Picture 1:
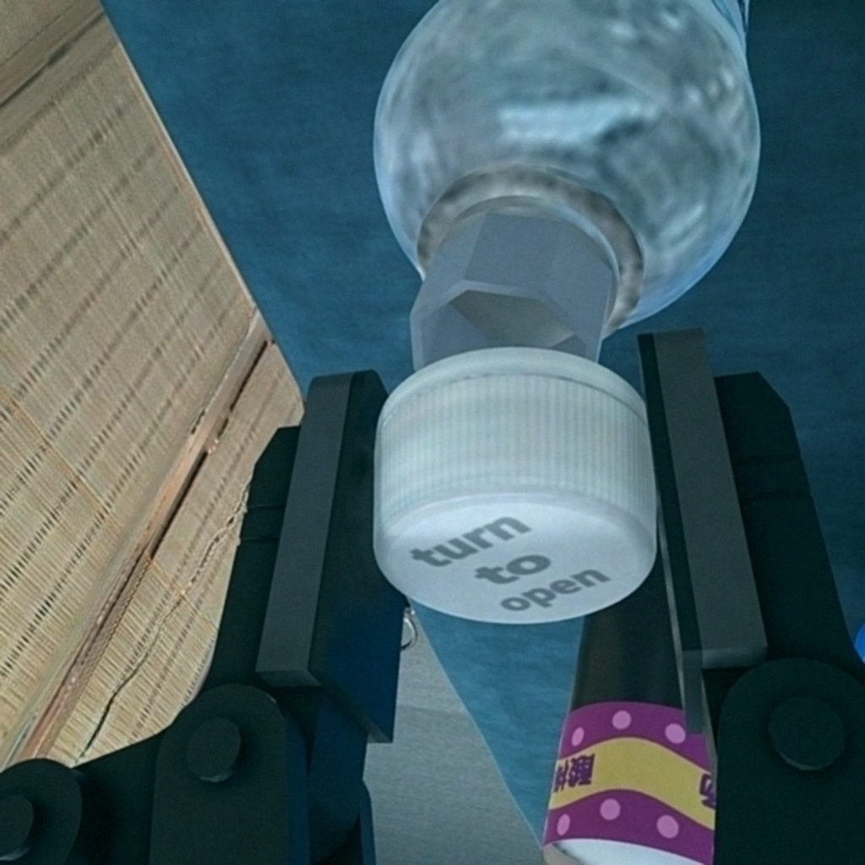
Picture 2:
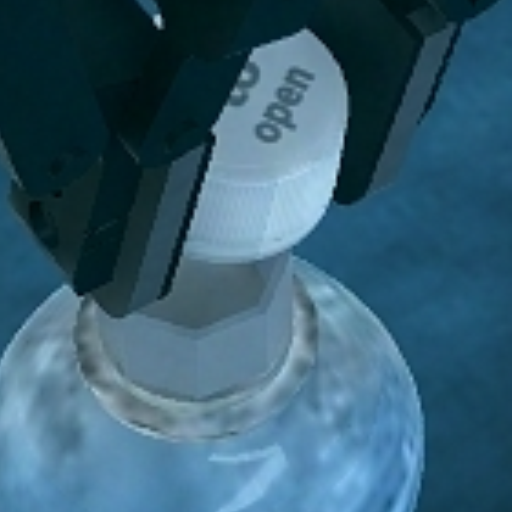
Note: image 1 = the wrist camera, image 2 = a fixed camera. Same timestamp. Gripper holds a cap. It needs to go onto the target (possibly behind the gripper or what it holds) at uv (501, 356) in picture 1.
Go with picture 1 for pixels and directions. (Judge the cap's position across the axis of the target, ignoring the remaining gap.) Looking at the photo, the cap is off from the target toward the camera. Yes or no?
Yes

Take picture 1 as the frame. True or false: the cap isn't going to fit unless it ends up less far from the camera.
False

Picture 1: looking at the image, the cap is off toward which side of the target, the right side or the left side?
the right side

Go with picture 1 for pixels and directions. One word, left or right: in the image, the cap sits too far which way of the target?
right

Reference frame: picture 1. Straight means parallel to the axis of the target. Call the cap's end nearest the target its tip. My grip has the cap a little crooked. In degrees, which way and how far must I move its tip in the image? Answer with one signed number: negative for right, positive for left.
-12°
